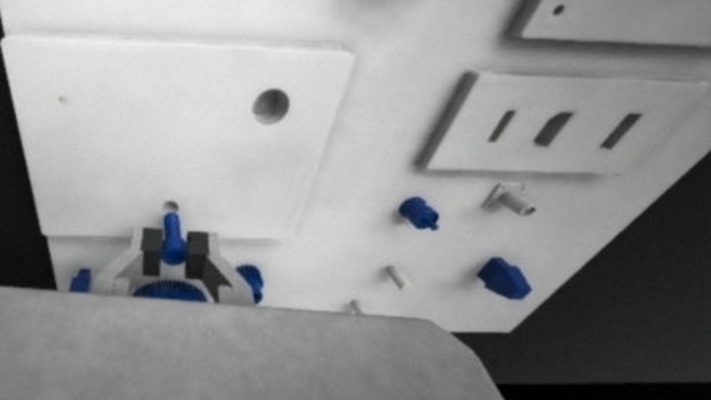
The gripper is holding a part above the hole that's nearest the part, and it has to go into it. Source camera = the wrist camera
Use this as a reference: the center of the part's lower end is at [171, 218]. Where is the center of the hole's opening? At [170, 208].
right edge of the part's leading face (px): [179, 217]
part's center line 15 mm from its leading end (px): [173, 237]
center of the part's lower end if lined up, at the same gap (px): [170, 218]
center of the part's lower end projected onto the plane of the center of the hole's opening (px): [170, 208]
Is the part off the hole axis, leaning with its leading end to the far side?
no
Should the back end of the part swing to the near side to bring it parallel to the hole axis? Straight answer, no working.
yes
